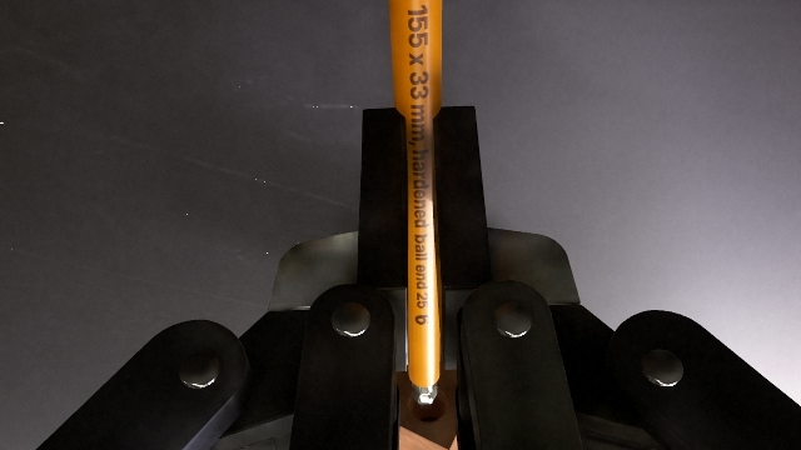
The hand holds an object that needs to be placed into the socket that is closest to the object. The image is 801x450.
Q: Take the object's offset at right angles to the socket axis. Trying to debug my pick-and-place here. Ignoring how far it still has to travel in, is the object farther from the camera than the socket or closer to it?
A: Closer
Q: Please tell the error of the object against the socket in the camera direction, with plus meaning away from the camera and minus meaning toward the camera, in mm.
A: -1.8 mm
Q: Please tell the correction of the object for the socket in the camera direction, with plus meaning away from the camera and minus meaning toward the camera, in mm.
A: +1.8 mm
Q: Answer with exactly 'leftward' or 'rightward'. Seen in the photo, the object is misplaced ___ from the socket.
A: leftward
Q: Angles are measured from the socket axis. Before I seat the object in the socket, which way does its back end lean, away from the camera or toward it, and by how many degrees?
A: Away from the camera, by 7 degrees.
